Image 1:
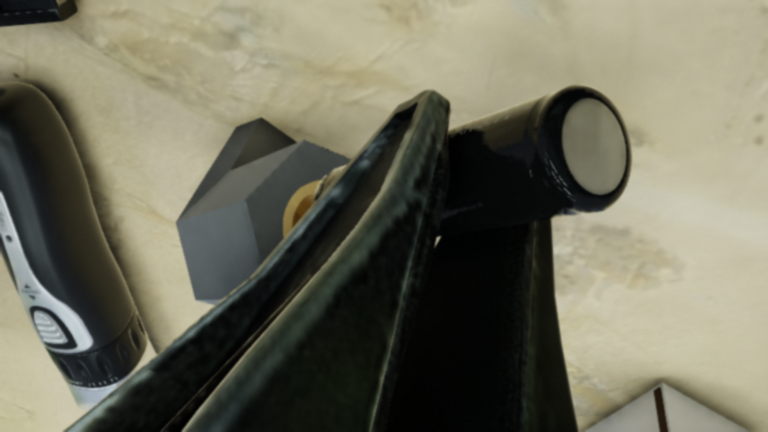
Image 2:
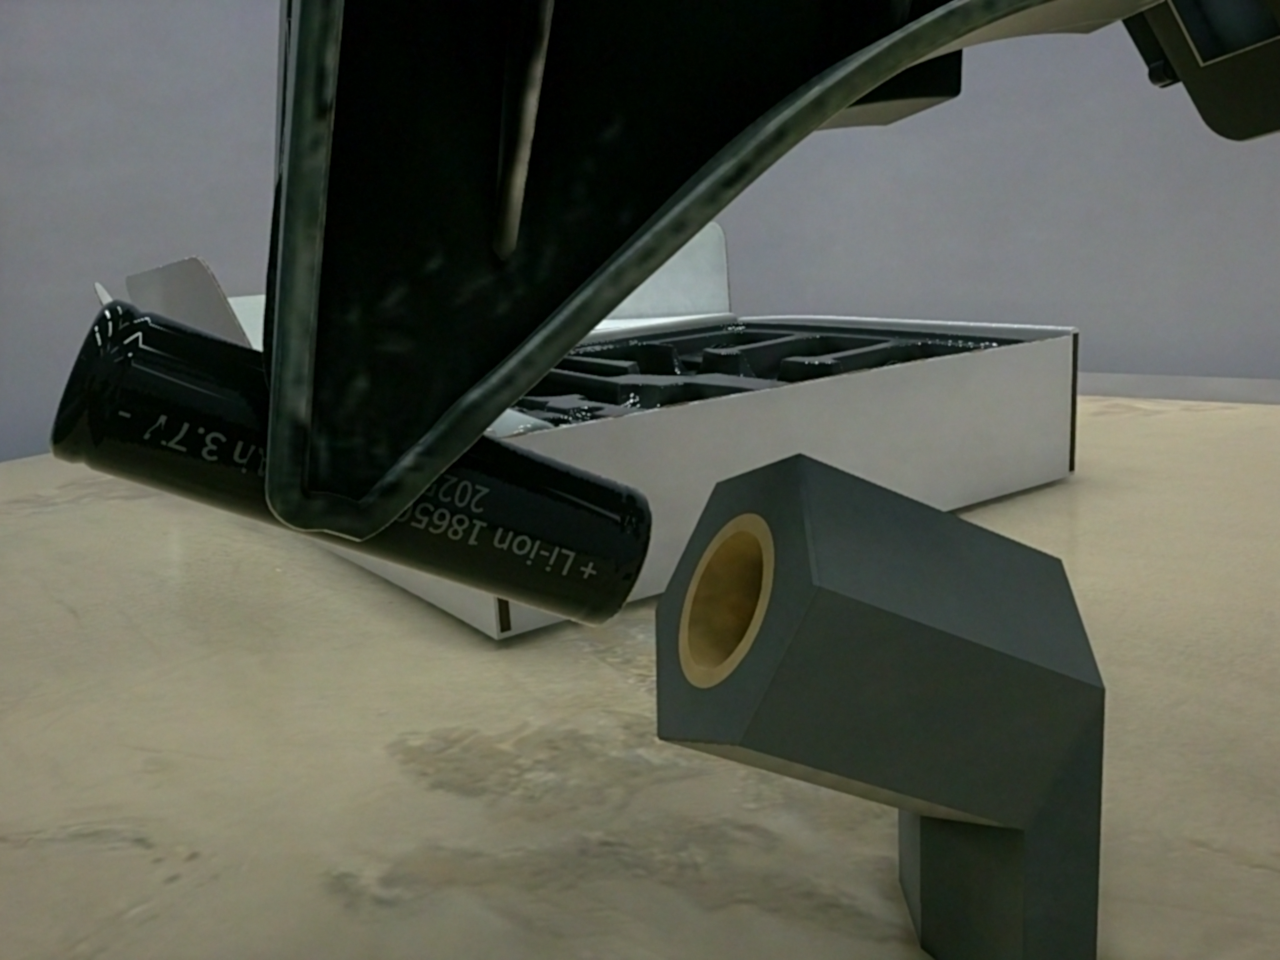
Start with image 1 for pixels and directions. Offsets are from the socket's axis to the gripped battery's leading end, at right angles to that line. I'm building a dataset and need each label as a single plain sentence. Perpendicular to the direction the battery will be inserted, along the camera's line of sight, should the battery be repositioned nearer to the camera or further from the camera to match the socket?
It should be repositioned further from the camera.

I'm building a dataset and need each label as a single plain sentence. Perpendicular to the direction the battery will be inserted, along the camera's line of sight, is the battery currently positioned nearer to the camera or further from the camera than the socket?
It is positioned nearer to the camera.

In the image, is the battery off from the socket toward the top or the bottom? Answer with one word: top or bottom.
top

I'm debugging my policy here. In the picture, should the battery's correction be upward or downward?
Downward

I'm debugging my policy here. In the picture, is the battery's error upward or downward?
Upward
